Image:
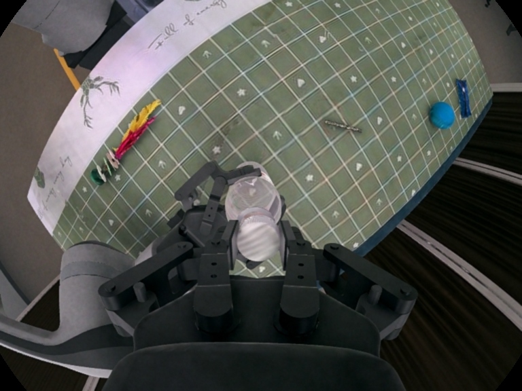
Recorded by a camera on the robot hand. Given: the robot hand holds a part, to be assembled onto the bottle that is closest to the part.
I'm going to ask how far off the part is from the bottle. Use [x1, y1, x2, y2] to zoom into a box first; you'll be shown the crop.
[190, 170, 290, 270]
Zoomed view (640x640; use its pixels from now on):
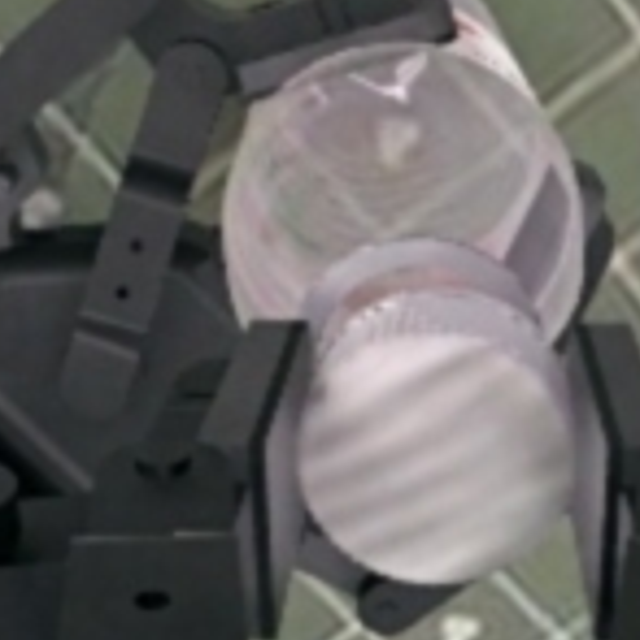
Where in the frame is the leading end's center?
[439, 411]
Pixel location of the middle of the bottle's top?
[417, 359]
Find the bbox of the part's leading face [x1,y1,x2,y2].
[309, 286, 570, 527]
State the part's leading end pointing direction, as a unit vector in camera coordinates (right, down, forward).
[0.01, -0.19, 0.98]
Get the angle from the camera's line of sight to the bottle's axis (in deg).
25
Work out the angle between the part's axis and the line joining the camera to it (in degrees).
21
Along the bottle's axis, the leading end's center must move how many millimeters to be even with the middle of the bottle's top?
14.9 mm
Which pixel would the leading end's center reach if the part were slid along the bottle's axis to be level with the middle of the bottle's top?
[432, 360]
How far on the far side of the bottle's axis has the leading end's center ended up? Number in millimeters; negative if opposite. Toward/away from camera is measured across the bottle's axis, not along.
0.4
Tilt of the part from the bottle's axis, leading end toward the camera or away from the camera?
away
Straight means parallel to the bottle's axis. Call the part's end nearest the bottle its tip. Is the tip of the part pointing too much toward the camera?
No
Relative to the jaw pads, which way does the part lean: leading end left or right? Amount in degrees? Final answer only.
0°
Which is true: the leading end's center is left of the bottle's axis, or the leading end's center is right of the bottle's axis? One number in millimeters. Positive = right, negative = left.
1.8
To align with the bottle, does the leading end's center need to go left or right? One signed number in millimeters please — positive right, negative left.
-1.8
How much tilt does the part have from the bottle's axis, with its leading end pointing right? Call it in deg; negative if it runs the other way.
4
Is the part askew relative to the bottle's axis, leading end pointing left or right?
right
